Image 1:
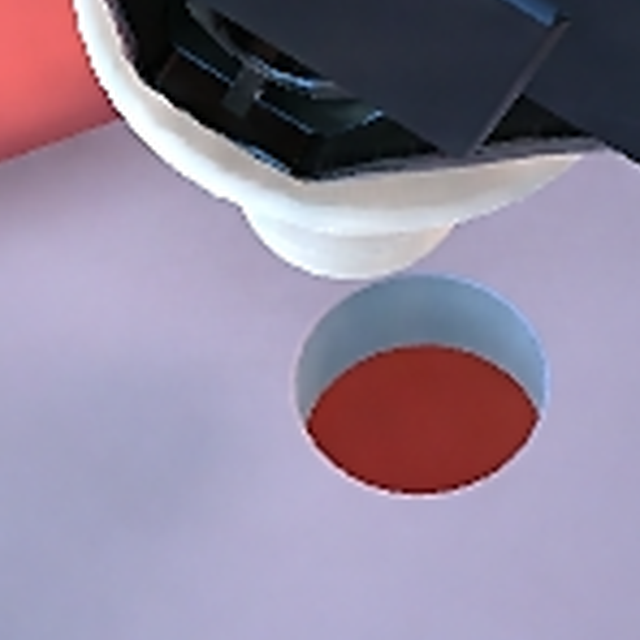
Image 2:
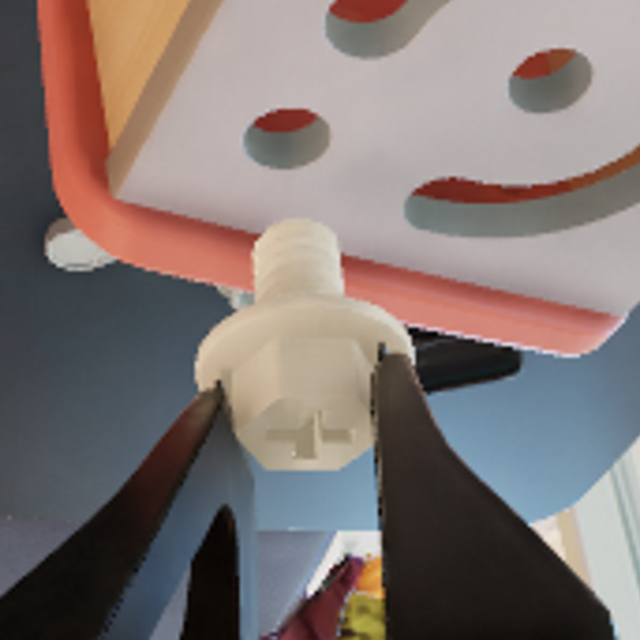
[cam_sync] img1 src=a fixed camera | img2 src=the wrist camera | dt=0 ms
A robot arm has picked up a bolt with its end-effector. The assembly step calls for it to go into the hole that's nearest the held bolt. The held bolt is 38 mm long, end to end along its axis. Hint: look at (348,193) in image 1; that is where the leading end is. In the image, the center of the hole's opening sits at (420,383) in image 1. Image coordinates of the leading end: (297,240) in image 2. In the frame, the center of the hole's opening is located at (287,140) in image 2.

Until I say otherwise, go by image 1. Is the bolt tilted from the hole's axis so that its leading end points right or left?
left

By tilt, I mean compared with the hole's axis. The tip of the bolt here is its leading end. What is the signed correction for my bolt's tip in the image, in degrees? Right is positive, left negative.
4.7°

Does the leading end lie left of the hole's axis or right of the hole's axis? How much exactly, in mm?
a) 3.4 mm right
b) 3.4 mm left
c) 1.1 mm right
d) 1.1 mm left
b

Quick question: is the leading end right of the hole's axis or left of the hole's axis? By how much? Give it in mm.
3.4 mm left

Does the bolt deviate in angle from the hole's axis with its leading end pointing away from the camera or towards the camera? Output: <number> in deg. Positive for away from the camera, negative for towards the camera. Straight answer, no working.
2.0

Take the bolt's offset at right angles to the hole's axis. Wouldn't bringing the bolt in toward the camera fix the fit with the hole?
Yes

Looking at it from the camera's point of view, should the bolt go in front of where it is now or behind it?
front
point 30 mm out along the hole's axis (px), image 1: (403,140)
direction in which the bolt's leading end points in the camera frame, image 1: [0.00, 0.46, 0.89]
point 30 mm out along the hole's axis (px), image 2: (304,280)
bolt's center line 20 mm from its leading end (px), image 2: (304,335)
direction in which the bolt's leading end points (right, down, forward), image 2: [-0.04, -0.65, 0.76]
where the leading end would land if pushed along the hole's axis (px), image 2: (287,159)
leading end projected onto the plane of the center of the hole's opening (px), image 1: (361,337)
